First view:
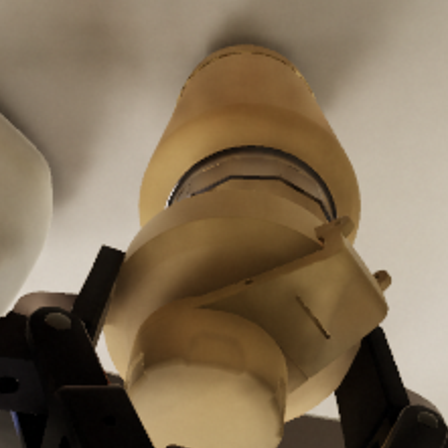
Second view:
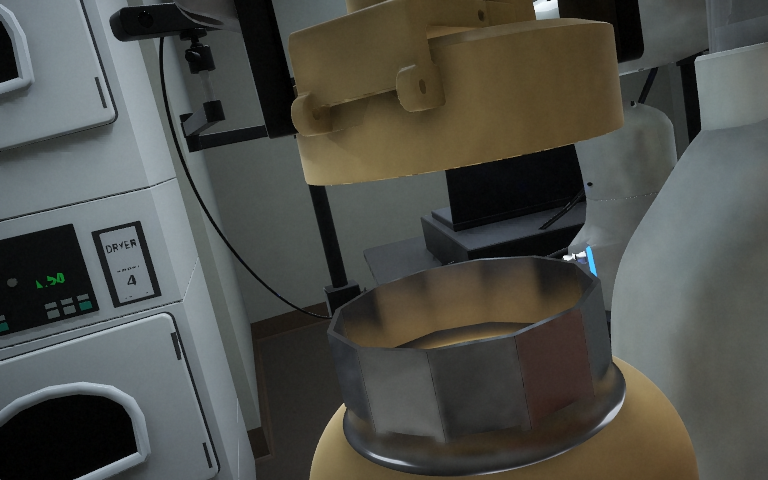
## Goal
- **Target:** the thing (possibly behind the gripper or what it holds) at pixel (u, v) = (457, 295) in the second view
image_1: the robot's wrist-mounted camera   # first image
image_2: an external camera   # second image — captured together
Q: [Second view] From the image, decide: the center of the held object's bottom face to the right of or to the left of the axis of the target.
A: Right

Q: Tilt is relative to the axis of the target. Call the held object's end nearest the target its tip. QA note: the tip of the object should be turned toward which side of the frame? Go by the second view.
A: Right
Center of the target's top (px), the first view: (251, 259)
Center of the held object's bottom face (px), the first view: (234, 298)
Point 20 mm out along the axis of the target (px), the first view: (252, 288)
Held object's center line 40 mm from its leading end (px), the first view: (228, 382)
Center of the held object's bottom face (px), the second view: (459, 153)
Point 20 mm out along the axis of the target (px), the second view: (440, 213)
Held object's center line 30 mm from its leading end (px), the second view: (436, 14)
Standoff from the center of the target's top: 32.4 mm
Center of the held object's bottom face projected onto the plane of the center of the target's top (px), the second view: (485, 290)
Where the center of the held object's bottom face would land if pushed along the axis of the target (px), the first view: (235, 250)
